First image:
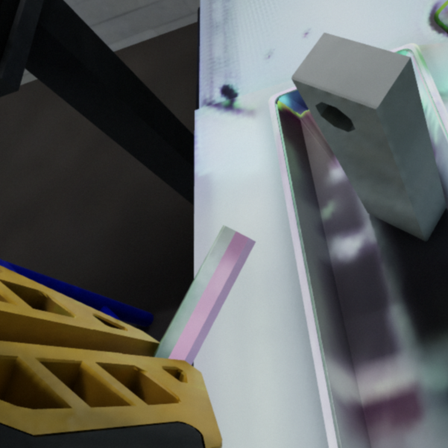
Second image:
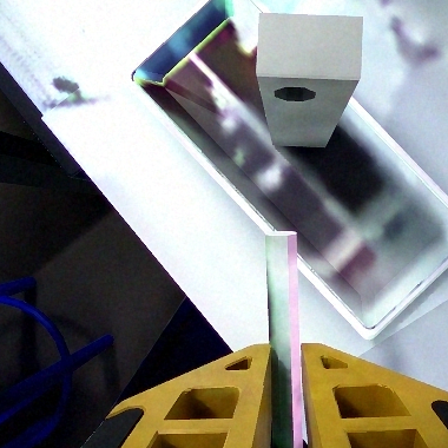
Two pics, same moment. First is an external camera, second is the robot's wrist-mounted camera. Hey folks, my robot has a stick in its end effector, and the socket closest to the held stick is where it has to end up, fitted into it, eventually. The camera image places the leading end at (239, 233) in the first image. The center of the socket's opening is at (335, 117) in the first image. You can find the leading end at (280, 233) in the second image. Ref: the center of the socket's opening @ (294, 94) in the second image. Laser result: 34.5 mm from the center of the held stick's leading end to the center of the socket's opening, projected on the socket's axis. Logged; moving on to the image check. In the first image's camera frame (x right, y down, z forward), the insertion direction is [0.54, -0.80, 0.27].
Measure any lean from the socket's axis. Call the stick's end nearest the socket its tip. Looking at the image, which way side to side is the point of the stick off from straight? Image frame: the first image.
Left
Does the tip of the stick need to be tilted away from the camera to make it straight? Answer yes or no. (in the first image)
yes
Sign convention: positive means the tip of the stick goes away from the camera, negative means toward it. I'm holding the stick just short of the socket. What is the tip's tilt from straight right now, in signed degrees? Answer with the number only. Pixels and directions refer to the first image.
-3
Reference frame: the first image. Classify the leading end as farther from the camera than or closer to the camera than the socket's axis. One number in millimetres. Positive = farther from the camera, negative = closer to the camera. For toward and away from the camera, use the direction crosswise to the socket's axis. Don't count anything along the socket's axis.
-0.9
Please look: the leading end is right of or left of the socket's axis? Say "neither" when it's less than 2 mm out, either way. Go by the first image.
left
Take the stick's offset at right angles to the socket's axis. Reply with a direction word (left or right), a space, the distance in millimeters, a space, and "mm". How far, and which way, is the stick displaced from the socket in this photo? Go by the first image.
left 2.9 mm
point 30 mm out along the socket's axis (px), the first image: (262, 223)
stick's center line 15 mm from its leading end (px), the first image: (204, 298)
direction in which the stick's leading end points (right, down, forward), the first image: [0.44, -0.87, 0.22]
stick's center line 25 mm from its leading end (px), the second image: (284, 334)
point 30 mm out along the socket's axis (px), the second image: (289, 214)
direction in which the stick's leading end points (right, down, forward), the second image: [-0.03, -1.00, -0.08]
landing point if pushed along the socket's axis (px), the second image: (286, 90)
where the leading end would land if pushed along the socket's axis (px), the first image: (325, 109)
